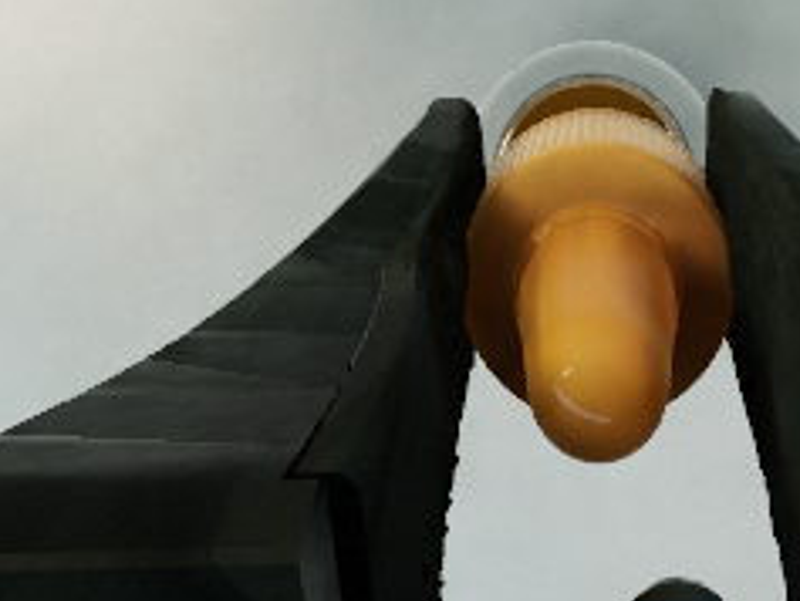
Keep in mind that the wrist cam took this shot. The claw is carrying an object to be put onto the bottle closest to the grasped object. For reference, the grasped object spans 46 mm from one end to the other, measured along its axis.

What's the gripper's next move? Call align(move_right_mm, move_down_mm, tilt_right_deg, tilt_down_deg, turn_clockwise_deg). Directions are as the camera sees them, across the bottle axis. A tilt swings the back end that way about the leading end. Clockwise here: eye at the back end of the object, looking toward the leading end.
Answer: align(-0.6, -6.6, 0, -14, 0)
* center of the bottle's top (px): [592, 175]
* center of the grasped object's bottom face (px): [596, 229]
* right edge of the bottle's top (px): [682, 175]
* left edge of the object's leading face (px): [475, 229]
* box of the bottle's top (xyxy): [503, 85, 681, 270]
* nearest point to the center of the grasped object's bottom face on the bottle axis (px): [591, 175]
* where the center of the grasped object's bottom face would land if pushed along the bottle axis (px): [596, 225]
